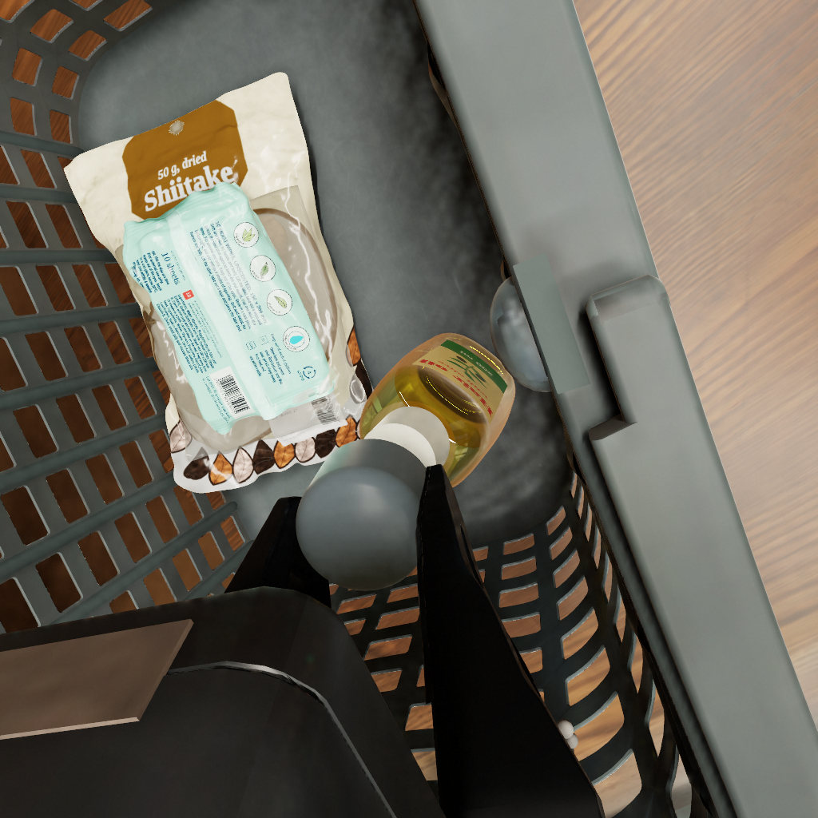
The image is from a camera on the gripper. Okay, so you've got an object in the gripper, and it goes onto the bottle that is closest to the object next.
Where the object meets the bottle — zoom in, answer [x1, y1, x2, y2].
[230, 340, 480, 590]
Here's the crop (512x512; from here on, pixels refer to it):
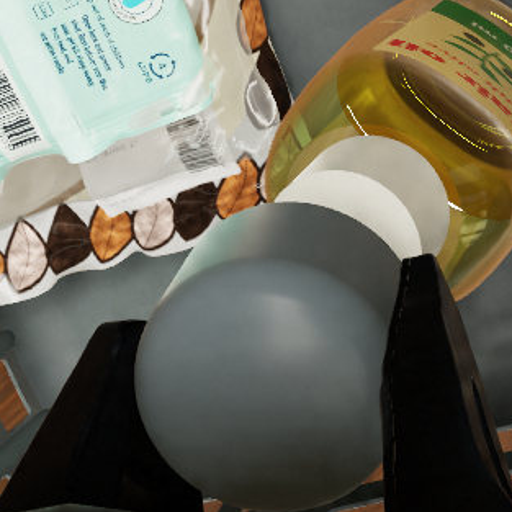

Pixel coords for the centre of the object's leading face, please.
(296, 319)

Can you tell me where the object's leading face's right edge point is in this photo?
(420, 324)

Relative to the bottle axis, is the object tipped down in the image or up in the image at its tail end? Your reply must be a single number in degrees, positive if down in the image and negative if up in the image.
1

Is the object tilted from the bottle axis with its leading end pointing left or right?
left

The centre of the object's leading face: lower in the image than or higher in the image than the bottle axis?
higher

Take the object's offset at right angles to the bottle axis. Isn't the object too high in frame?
Yes

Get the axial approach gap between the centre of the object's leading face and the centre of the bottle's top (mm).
33.3 mm

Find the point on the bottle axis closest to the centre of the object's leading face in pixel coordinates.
(270, 333)

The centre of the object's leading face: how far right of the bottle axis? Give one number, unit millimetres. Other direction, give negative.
3.7

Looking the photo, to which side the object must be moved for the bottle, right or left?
Left

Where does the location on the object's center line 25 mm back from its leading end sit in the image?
(260, 409)

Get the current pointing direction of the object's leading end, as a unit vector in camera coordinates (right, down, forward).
[0.11, -0.27, 0.96]

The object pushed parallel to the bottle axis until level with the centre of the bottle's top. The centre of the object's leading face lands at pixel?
(359, 240)

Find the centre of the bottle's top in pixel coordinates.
(338, 252)

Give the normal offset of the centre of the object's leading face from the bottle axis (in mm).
4.5 mm
